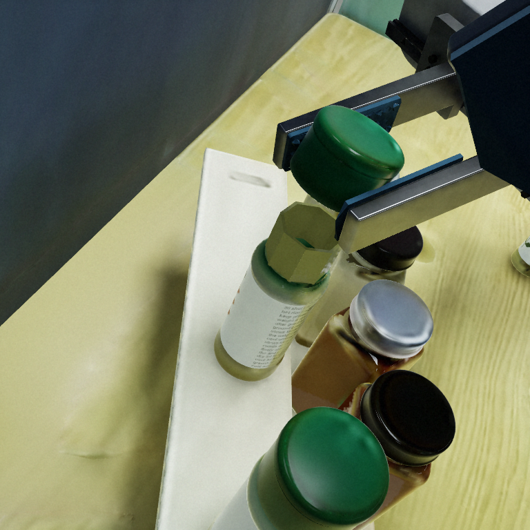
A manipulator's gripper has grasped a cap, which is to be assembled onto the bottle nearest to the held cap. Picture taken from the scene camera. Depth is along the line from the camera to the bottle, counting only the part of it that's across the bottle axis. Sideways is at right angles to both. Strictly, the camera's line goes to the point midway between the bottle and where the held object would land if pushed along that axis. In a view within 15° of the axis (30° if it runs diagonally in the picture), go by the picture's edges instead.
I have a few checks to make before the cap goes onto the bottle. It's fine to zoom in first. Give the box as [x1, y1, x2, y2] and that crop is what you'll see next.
[210, 90, 420, 300]
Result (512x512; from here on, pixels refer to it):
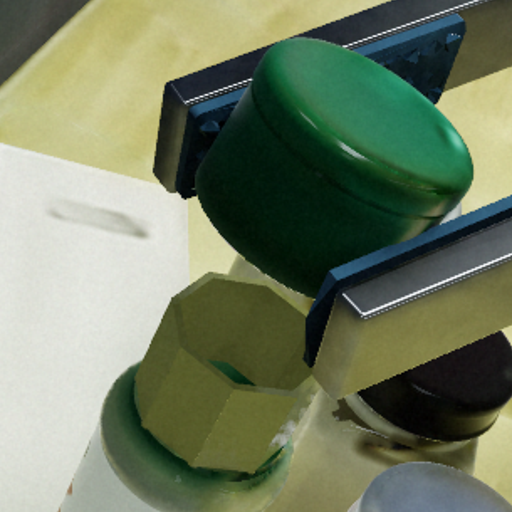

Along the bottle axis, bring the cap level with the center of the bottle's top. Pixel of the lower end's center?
[235, 338]

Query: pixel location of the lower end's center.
[292, 229]

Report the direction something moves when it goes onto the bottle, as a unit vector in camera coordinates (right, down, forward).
[-0.31, 0.63, 0.71]

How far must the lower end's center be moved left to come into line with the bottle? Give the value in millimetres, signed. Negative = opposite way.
-2.0

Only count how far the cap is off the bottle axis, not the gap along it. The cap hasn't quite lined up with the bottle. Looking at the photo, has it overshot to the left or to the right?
It has overshot to the left.

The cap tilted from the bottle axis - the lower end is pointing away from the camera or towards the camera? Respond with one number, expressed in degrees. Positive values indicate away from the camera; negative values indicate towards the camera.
-9

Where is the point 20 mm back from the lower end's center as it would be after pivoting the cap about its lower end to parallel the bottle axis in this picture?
[346, 127]

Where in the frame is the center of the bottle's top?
[252, 332]

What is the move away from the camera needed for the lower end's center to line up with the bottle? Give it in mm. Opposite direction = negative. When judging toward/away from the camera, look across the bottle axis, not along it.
+3.2

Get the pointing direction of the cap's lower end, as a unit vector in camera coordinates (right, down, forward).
[-0.45, 0.67, 0.60]

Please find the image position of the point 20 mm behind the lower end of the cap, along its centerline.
[364, 125]

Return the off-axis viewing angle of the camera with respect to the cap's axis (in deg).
63°

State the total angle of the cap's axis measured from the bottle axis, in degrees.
11°
